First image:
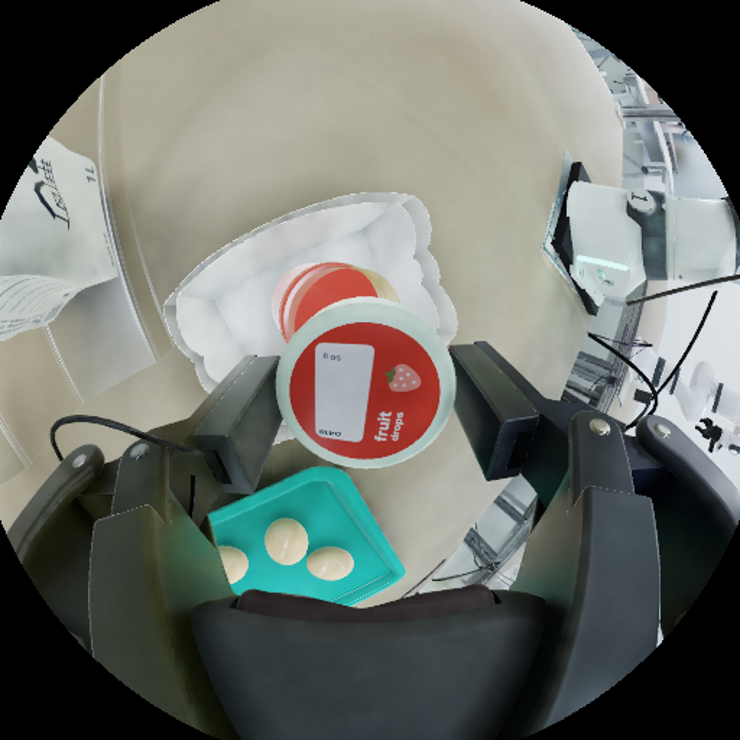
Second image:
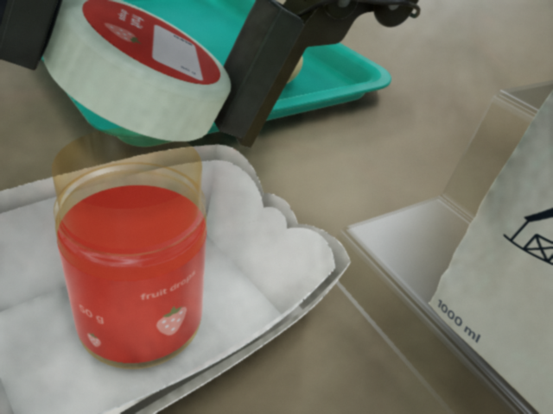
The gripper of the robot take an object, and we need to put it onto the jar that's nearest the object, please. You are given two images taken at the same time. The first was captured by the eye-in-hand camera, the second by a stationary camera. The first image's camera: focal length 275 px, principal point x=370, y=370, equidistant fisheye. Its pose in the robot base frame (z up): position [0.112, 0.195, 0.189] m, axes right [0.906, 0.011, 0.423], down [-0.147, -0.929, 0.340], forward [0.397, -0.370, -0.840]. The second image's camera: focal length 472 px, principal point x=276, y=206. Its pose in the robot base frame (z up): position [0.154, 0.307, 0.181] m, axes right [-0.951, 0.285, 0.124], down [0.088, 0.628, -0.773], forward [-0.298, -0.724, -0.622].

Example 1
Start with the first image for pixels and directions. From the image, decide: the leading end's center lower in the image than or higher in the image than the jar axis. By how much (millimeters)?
lower, 13.3 mm

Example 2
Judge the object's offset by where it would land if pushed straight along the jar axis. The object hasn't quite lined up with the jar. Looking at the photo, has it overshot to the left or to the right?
It has overshot to the left.

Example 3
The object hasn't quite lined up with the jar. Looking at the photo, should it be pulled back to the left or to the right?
It should be pulled back to the right.

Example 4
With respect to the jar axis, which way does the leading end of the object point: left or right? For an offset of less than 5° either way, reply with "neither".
right

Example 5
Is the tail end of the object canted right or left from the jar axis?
left
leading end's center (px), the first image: x=366, y=376
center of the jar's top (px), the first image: x=353, y=326
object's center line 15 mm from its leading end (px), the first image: x=365, y=395
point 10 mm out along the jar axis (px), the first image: x=363, y=332
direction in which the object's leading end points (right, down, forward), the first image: [-0.01, -0.34, 0.94]
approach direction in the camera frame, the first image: [-0.42, -0.34, 0.84]
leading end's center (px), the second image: x=133, y=88
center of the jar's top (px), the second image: x=129, y=163
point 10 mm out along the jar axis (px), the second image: x=127, y=136
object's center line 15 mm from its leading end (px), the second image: x=151, y=48
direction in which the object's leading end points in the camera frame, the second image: [-0.52, 0.72, 0.46]
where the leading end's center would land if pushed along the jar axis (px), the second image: x=137, y=141
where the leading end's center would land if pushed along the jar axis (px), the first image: x=346, y=359

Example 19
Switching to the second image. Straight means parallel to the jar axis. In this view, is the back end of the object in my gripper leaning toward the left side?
No
